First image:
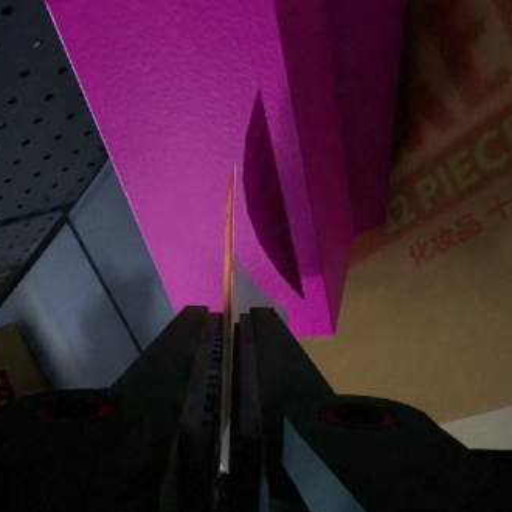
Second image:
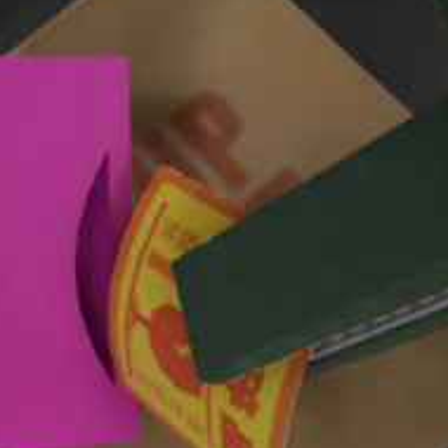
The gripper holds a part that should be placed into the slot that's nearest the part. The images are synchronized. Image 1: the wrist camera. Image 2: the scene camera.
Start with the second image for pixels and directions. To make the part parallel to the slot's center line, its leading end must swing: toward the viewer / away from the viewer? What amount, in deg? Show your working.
Leading end at (125, 277)
50 mm back along its center line: (297, 405)
If it were straight, that would be at (275, 318)
The difference has a component of 52.6 px away from the viewer
At about 4.92 px/mm, that's 52.6 / 4.92 = 10.7 mm
Its back end leans asin(10.7 / 50) = 12° that way, so its leading end points toward the viewer
=> away, 12°

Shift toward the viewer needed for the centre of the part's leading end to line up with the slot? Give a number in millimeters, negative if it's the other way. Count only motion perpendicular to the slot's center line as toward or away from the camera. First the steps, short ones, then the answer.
The second image: leading end at (125, 277), slot at (93, 269)
The first image: leading end at (249, 250), slot at (266, 210)
Let g be the gap along the axis, d the offset away from the second image's camera, and s the offset downward in the second image
s ≈ -0.1 mm
In the second image it looks 7.1 mm out along the axis: 0.48 g + 0.88 d = 7.1
In the first image it looks 8.9 mm out along the axis: 0.57 g - 0.18 d + 0.8 s = 8.9
Solving: g = 15.6 mm, d = -0.4 mm
=> -0.4

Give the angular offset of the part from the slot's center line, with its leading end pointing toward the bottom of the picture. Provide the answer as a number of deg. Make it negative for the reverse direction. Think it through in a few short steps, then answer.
Leading end at (125, 277)
50 mm back along its center line: (297, 405)
If it were straight, that would be at (275, 318)
The difference has a component of 79.2 px toward the bottom of the picture
At about 5.92 px/mm, that's 79.2 / 5.92 = 13.4 mm
Its back end leans asin(13.4 / 50) = 16° that way, so its leading end points toward the top of the picture
=> -16

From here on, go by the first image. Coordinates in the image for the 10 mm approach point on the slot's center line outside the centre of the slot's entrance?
(257, 235)

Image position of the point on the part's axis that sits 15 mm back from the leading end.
(249, 308)

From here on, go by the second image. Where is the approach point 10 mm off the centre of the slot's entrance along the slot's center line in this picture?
(114, 275)

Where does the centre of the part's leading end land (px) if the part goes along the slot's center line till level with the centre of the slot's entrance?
(91, 268)

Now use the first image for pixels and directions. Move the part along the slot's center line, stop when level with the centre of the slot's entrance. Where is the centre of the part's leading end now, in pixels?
(264, 209)
